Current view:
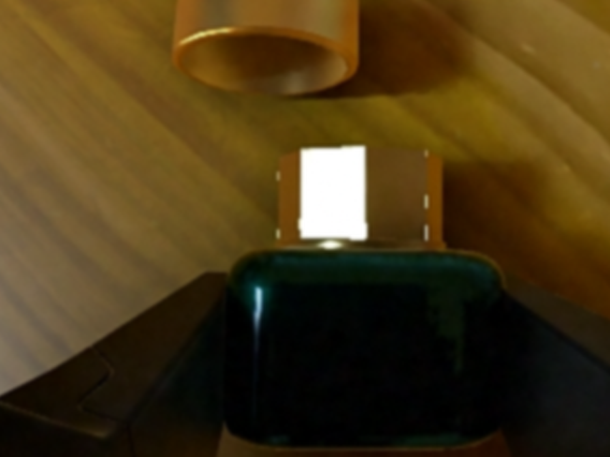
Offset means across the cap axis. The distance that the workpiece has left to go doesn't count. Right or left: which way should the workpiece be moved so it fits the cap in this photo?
left

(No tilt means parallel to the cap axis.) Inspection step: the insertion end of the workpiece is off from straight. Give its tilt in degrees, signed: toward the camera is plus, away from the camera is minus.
5.1°
